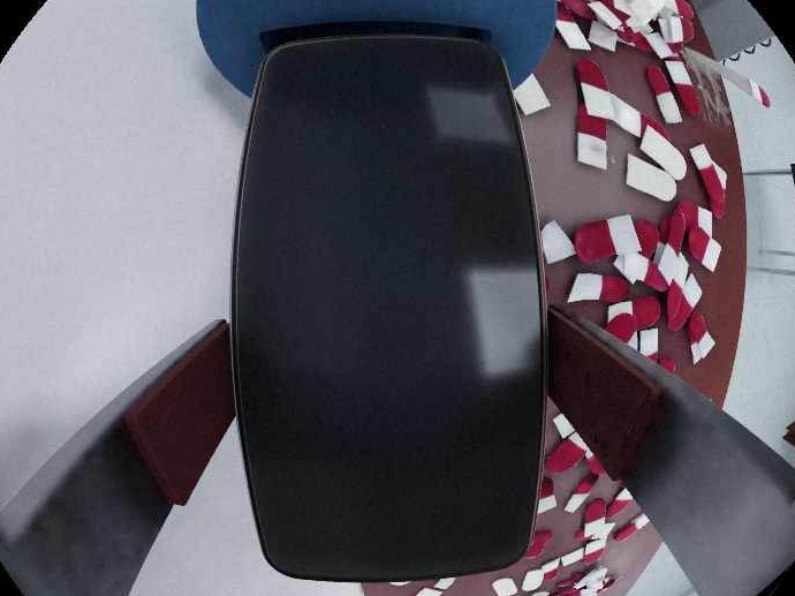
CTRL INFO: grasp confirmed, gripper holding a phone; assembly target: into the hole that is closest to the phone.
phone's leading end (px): [382, 44]
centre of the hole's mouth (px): [374, 36]
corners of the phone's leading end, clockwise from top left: [278, 41], [485, 37], [477, 61], [286, 64]
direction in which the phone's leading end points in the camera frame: [-0.03, -1.00, 0.04]
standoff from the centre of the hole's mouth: 5 mm
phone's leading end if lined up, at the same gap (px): [374, 45]
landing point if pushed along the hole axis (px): [382, 35]
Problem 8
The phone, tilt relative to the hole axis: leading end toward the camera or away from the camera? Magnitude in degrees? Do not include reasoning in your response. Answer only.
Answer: toward, 0.7°
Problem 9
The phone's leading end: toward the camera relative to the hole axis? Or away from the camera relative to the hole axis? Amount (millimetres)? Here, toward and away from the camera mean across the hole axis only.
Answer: toward, 1 mm
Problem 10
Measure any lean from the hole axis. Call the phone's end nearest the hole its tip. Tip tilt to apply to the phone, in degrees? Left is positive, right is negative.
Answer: -1.7°
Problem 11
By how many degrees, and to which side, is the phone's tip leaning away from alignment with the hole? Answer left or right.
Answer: 1.7 degrees, left
